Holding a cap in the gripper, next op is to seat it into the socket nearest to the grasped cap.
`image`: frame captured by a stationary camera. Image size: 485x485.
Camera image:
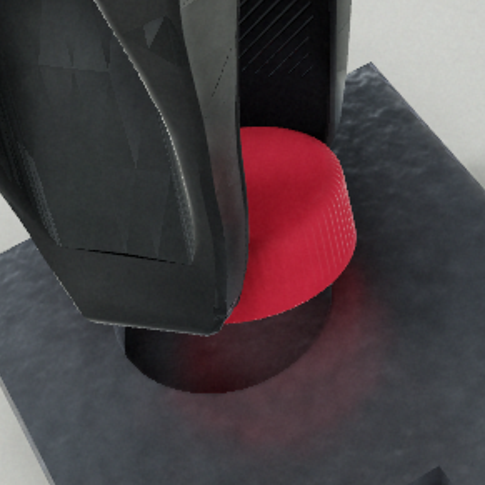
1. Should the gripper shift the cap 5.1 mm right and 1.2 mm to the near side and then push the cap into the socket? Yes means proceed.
No. That move goes the wrong way. Swing the cap's upper end 17° to the near side, pivoting on its bottom. Move the cap 5.1 mm left and 1.2 mm to the near side. Then slide it straight in.
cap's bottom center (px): (246, 252)
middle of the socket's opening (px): (221, 296)
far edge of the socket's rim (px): (197, 214)
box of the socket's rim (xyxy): [112, 208, 332, 393]
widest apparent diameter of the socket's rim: 224 px
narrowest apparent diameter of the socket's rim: 179 px
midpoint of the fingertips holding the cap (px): (221, 227)
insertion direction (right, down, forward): [0.14, 0.63, 0.76]
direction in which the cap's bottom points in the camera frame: [0.18, 0.82, 0.54]
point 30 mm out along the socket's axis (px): (177, 158)
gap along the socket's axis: 6.2 mm
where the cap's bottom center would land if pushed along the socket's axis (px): (254, 278)
